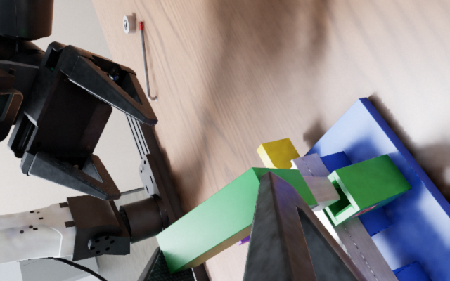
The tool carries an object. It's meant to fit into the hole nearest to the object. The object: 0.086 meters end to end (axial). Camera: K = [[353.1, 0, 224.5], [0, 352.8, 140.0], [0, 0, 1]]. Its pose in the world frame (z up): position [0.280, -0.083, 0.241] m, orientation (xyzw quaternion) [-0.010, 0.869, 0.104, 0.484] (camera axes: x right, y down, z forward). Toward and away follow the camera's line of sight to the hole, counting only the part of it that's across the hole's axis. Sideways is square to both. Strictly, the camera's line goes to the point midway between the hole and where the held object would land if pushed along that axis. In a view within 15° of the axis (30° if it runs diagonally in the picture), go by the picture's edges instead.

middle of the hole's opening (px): (335, 198)
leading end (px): (327, 193)
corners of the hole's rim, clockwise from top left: (320, 192), (335, 180), (351, 204), (334, 216)
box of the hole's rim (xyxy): [320, 180, 351, 216]
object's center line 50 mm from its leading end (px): (287, 197)
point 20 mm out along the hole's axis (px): (310, 207)
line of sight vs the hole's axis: 45.4°
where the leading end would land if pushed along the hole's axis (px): (337, 189)

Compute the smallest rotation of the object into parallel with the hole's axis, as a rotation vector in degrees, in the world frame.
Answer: [-17, 20, 0]

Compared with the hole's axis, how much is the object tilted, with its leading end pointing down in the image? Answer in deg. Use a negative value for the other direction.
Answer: 4.8

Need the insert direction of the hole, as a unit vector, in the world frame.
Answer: [0.00, 0.00, -1.00]

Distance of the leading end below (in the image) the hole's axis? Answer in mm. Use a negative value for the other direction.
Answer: -4.2

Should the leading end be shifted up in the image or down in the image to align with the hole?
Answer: down

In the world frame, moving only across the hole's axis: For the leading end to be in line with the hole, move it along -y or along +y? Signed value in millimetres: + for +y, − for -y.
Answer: 6.0

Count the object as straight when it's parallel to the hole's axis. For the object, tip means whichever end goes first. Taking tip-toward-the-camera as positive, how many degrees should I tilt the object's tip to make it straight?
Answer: 26.0 degrees

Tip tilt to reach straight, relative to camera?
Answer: 26.0° toward the camera.

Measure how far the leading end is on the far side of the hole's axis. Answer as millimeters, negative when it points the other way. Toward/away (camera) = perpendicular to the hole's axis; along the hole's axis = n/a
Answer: -4.8

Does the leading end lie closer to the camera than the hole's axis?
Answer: yes
